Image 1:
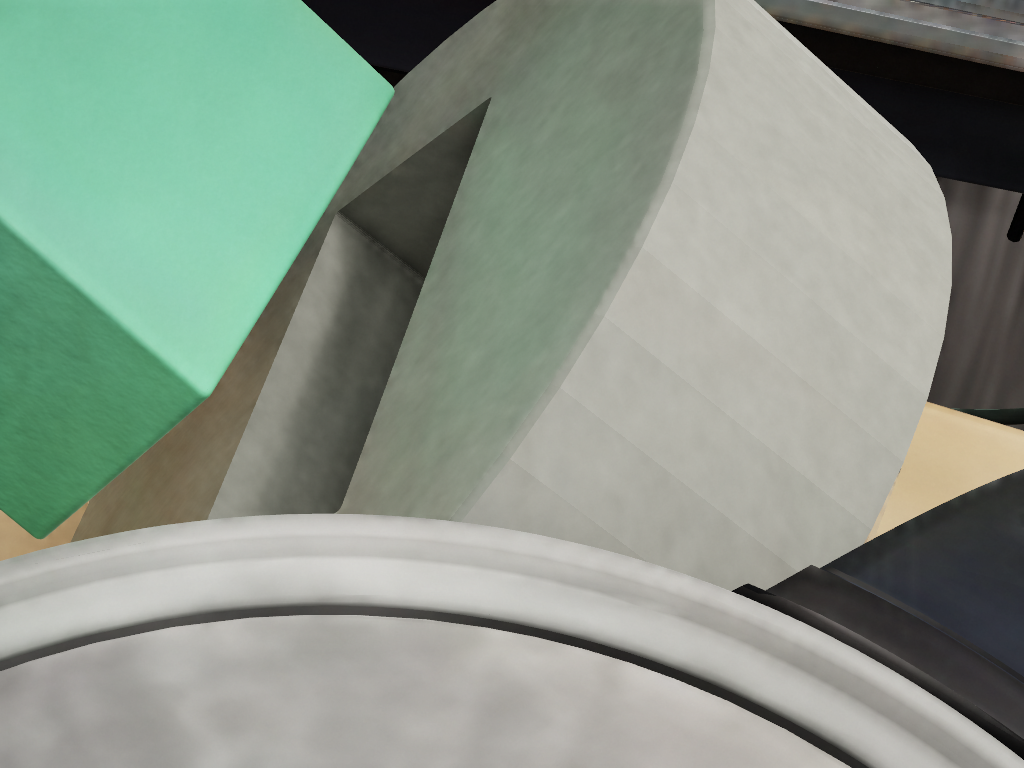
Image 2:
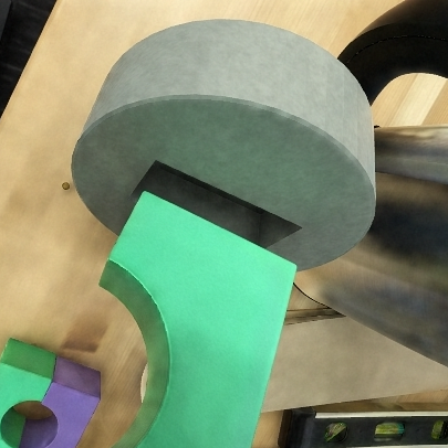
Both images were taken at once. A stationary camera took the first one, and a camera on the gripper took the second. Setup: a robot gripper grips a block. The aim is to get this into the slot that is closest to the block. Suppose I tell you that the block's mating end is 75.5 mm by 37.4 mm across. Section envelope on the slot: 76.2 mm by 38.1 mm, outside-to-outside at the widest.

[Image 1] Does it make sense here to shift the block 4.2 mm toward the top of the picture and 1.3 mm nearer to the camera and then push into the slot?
Not yet. Tilt the block's back end 5° toward the bottom of the picture and 7° nearer to the camera, pivoting on its leading end. Twist it 8° clockwise, as seen from its back end. Then make that move, and guide it straight in.
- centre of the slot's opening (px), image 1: (337, 342)
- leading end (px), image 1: (232, 304)
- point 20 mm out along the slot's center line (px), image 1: (220, 254)
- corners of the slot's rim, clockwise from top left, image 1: (336, 212), (494, 92), (340, 509), (167, 613)
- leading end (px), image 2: (207, 243)
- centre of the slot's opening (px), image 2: (212, 213)
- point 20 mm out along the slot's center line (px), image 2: (205, 249)
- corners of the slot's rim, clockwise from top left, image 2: (154, 158), (303, 227), (256, 254), (127, 199)
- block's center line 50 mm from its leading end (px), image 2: (168, 341)
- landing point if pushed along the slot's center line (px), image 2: (212, 218)
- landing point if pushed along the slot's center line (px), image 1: (316, 365)

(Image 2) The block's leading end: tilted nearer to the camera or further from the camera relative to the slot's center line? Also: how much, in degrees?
further, 1°
